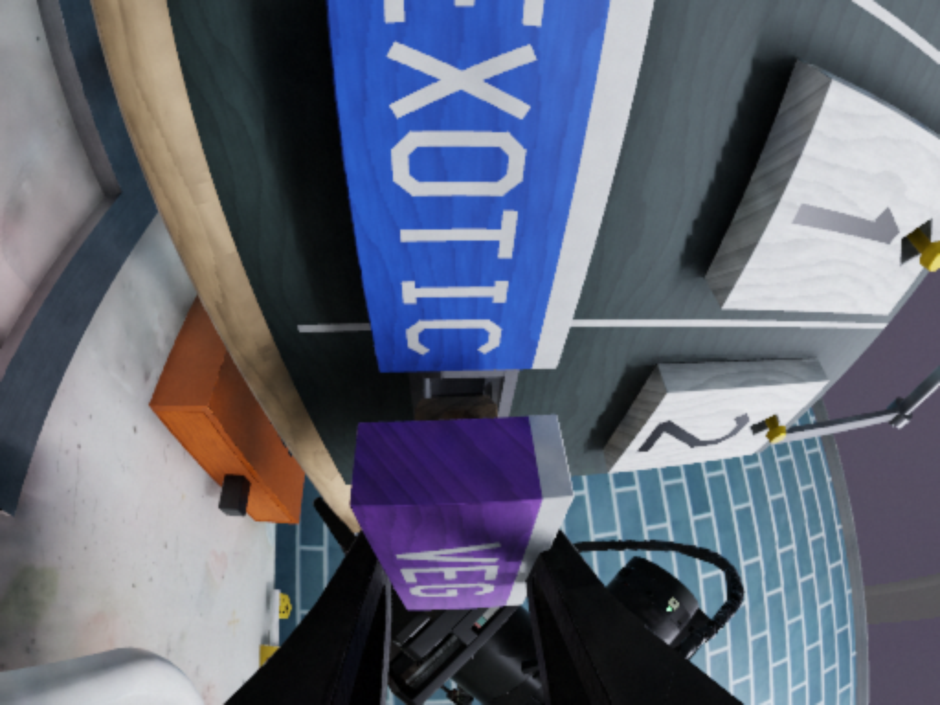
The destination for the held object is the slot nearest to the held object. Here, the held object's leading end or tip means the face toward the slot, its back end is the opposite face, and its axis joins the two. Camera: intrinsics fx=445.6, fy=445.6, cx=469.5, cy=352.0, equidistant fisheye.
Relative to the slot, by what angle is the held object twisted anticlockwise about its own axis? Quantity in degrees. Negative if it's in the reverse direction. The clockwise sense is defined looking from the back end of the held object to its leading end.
2
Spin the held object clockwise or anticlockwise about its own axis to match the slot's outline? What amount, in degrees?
2° clockwise
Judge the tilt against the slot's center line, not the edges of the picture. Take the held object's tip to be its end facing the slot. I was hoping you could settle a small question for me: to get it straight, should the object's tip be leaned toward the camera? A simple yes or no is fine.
Yes
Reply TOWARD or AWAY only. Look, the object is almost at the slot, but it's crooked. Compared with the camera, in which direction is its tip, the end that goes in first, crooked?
AWAY
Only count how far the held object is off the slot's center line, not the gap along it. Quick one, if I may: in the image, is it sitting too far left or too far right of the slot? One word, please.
left
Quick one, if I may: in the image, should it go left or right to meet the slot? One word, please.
right
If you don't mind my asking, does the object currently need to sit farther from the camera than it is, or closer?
farther
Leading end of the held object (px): (456, 441)
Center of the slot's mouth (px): (461, 419)
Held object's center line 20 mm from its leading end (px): (460, 510)
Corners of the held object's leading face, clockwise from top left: (419, 395), (491, 393), (485, 475), (430, 477)
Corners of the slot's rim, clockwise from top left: (424, 379), (503, 377), (490, 448), (429, 450)
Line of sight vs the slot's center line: 61°
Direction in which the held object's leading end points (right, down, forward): [-0.06, -0.71, 0.71]
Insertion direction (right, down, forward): [-0.06, -0.79, 0.61]
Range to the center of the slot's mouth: 13.2 cm
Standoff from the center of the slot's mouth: 13 mm
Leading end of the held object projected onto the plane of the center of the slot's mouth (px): (454, 400)
